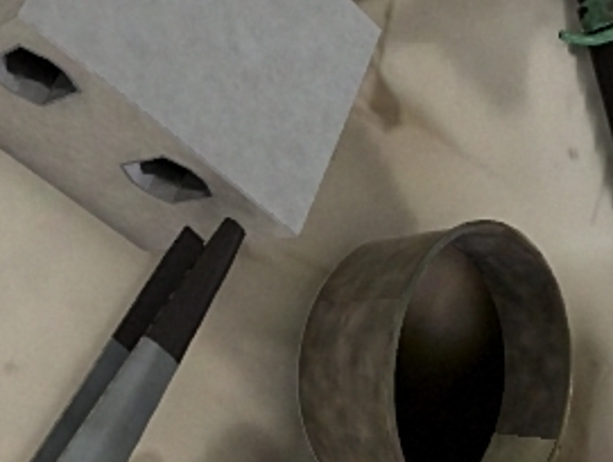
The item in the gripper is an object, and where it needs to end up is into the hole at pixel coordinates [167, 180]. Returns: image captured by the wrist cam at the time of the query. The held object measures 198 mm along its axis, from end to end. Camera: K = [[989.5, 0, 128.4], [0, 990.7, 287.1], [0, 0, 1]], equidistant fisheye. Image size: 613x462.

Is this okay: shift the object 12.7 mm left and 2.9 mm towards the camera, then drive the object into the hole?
Not yet. Swing the object's tail end 5 degrees right and 6 degrees away from the camera, pivoting on its leading end. Then make that move, and push it straight in.

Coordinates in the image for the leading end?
(214, 229)

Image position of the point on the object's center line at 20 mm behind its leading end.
(168, 309)

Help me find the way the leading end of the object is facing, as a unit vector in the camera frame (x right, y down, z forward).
[0.48, -0.79, 0.38]

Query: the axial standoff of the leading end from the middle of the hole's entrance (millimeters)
4.0

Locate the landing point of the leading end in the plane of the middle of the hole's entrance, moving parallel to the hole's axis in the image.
(222, 212)

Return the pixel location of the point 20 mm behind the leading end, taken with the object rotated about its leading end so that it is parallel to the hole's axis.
(175, 316)
